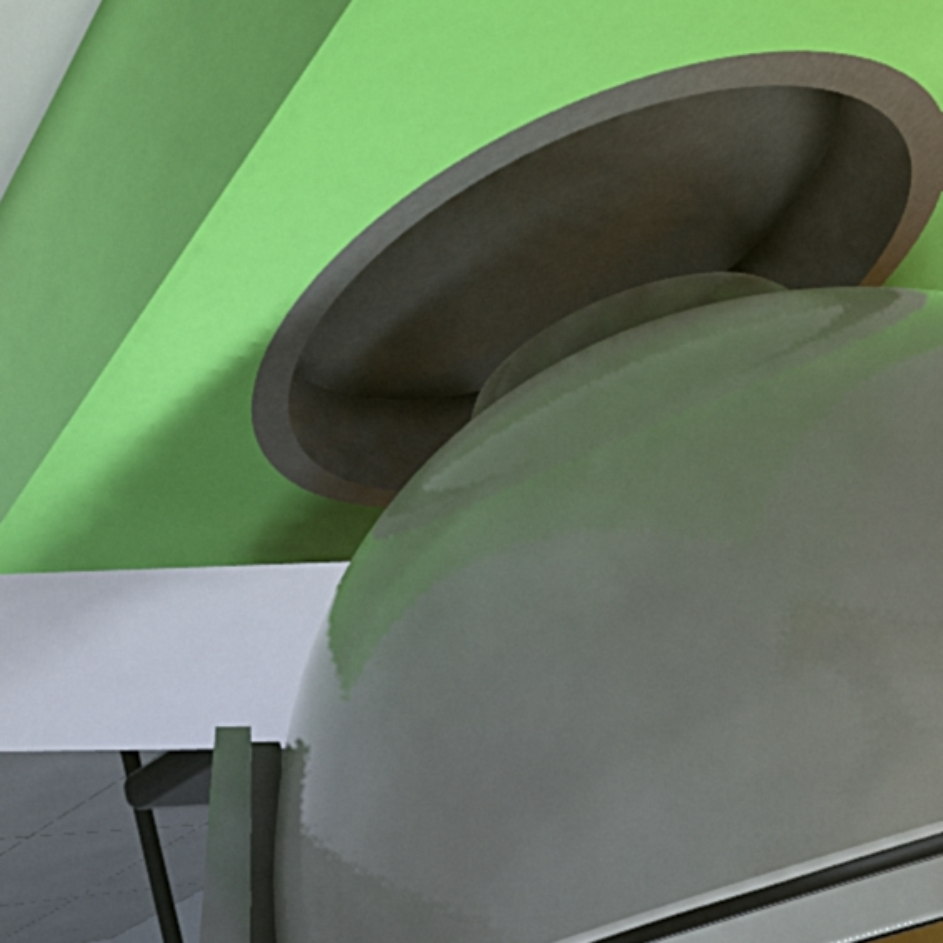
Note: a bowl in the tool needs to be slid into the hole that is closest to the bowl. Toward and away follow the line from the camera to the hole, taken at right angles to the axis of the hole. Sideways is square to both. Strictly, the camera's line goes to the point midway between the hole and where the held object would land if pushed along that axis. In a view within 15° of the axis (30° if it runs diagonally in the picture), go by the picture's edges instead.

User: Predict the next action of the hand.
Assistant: Tilt the bowl's rear end 3° right, pivoting on its leading end. Move the bowl 1.1 mm left and 8.8 mm toward the camera. Then guide it straight in.
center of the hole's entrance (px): [597, 325]
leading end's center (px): [632, 373]
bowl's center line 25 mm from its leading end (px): [713, 562]
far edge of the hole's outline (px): [653, 433]
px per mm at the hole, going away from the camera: 3.9
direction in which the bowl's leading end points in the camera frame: [-0.23, -0.83, 0.50]
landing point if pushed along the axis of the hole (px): [620, 350]
